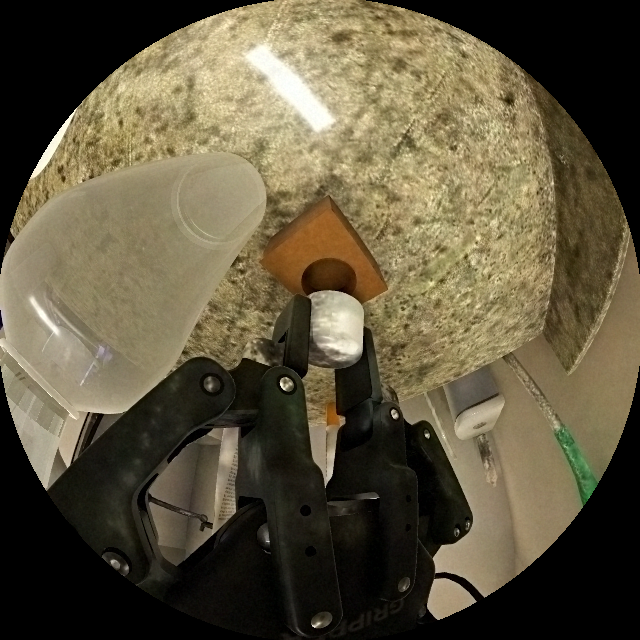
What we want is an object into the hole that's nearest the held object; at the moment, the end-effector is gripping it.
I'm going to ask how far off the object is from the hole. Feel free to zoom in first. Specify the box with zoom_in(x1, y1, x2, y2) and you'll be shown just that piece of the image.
zoom_in(250, 190, 440, 380)
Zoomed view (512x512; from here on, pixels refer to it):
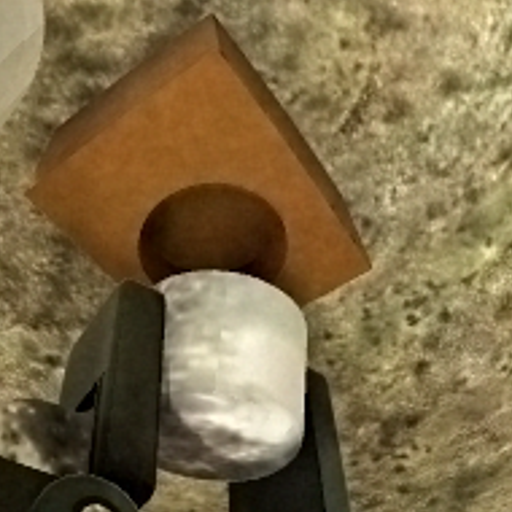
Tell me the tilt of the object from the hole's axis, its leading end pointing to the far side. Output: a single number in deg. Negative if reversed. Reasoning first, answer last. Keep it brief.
If it were straight, the object would be seen about 41° from end-on
It's seen about 53° from end-on
Its tail end leans 53 - 41 = 12° to the far side, so its leading end points to the near side
So: -12
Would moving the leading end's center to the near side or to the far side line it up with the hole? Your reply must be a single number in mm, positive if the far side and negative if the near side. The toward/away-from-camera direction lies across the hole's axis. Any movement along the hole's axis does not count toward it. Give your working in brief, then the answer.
Leading end at x=220, y=329, hole at x=213, y=249
Gap along the axis ≈ 29.9 mm
Pushed straight in, it lands at x=214, y=233
Its miss has a component of 15.5 px to the near side
Scale that way ≈ 4.04 px/mm
Offset = 15.5 / 4.04 = 3.8 mm
So: +3.8
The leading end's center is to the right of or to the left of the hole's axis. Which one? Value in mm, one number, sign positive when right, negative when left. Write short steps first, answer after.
Leading end at x=220, y=329, hole at x=213, y=249
Gap along the axis ≈ 29.9 mm
Pushed straight in, it lands at x=214, y=233
Its miss has a component of 1.9 px right
Scale that way ≈ 4.82 px/mm
Offset = 1.9 / 4.82 = 0.4 mm
So: +0.4
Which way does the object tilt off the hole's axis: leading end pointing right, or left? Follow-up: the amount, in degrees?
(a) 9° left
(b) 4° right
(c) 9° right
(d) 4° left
c
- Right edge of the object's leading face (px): x=306, y=334
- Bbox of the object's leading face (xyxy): [135, 270, 306, 375]
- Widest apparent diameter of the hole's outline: 150 px
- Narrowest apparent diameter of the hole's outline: 124 px
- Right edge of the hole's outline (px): x=287, y=245
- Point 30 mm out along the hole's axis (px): x=219, y=346
